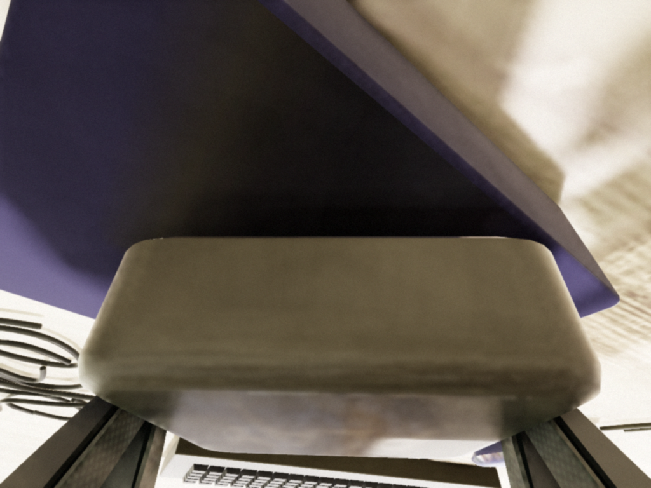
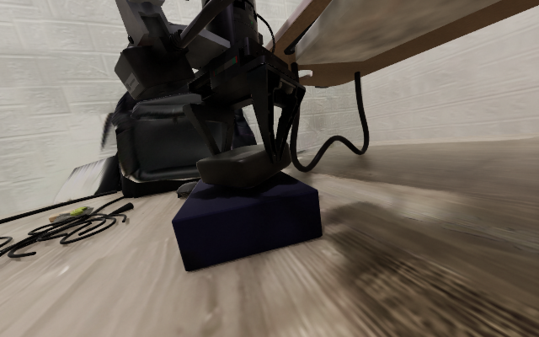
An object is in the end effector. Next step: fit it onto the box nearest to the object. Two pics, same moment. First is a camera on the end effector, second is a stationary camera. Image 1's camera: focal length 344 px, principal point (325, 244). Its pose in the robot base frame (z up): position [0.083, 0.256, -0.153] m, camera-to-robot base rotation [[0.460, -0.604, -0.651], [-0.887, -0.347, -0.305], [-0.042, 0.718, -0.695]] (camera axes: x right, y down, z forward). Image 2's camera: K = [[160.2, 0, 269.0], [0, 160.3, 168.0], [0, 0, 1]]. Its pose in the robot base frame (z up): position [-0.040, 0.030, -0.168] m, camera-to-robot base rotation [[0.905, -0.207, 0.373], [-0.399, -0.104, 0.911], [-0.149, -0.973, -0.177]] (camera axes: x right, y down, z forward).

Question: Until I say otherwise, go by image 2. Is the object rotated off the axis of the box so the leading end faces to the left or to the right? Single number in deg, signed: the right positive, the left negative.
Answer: 4

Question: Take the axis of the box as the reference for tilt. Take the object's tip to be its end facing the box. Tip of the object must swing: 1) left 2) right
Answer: 1

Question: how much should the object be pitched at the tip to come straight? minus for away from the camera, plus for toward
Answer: +4°

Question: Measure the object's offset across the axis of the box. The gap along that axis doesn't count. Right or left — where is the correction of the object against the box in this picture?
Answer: Left

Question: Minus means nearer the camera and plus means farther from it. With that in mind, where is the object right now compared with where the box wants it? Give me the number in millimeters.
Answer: -12.4 mm

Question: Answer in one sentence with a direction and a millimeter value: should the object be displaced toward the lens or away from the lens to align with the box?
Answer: It should be displaced 12.4 mm away from the lens.

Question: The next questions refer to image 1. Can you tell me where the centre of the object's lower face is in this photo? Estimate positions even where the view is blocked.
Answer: (334, 319)

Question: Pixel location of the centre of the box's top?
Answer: (278, 288)

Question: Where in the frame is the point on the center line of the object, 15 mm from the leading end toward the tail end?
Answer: (333, 373)

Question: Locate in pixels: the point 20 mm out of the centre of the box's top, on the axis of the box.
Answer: (268, 347)

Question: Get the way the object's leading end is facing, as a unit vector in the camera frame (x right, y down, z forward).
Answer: [0.03, -0.79, 0.62]

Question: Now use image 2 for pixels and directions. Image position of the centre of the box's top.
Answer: (239, 182)

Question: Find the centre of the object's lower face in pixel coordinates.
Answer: (248, 173)

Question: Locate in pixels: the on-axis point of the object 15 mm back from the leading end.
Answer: (245, 162)

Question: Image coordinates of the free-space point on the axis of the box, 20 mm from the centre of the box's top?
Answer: (236, 167)

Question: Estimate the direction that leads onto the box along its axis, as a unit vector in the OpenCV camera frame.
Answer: [0.15, 0.97, 0.18]

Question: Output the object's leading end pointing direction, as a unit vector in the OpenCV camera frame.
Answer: [0.20, 0.94, 0.26]

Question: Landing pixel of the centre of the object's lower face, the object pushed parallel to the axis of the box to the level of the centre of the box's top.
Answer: (250, 182)

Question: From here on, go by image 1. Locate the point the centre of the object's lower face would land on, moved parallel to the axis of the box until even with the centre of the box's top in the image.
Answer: (335, 287)

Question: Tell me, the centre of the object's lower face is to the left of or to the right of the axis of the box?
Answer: right

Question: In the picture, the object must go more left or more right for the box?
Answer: More left
